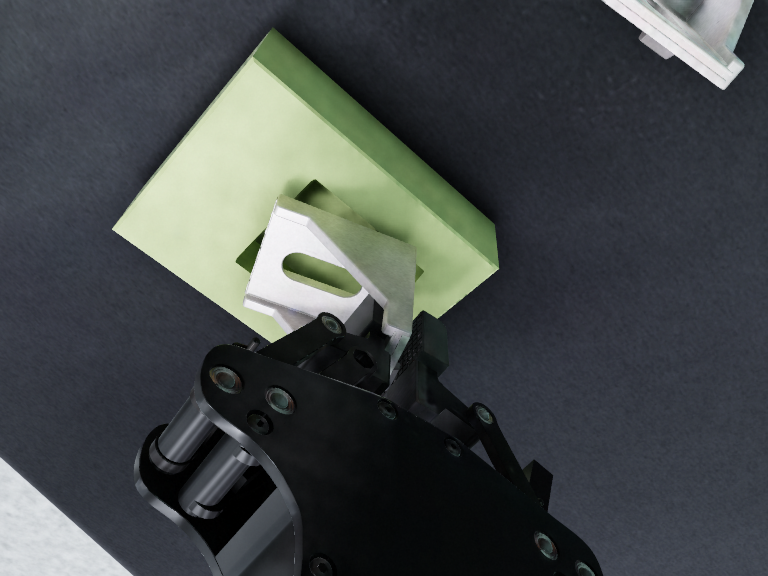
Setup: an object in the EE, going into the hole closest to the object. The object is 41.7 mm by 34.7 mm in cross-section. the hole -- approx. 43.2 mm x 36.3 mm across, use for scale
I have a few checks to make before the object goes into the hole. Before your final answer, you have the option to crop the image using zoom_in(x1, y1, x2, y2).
zoom_in(160, 80, 510, 430)
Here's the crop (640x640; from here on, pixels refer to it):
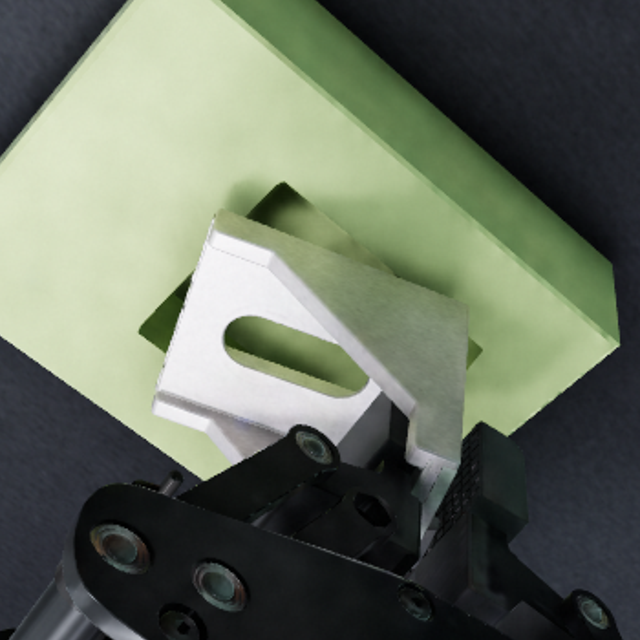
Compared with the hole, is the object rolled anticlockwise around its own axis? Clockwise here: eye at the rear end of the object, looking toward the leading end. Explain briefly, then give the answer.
Across its leading end, its midline runs from (202, 299) to (424, 379)
Matched to the hole, that would run from (222, 268) to (401, 408)
So it's rolled about 21° anticlockwise
Final answer: Yes
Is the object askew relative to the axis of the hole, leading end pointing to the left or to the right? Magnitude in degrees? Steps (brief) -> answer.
Leading end at (314, 340)
20 mm back along its center line: (296, 416)
If it were straight, that would be at (296, 415)
The difference has a component of 0.4 px to the left
At about 7.11 px/mm, that's 0.4 / 7.11 = 0.1 mm
Its rear end leans asin(0.1 / 20) = 0° that way
Final answer: 0°
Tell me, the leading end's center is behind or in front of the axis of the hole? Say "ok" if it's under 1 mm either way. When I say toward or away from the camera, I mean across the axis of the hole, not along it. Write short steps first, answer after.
Leading end at (314, 340), hole at (315, 343)
Gap along the axis ≈ 2.0 mm
Pushed straight in, it lands at (316, 333)
Its miss has a component of 10.7 px toward the viewer
Scale that way ≈ 5.42 px/mm
Offset = 10.7 / 5.42 = 2.0 mm
Final answer: In front
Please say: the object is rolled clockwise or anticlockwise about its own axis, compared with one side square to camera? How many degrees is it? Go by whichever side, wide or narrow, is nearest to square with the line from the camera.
7° clockwise
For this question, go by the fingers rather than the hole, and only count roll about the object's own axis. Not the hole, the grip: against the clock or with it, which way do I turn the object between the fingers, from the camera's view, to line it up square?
with
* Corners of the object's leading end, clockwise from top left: (210, 278), (433, 359), (415, 398), (195, 320)
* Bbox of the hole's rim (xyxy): [135, 178, 497, 486]
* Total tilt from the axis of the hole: 0°
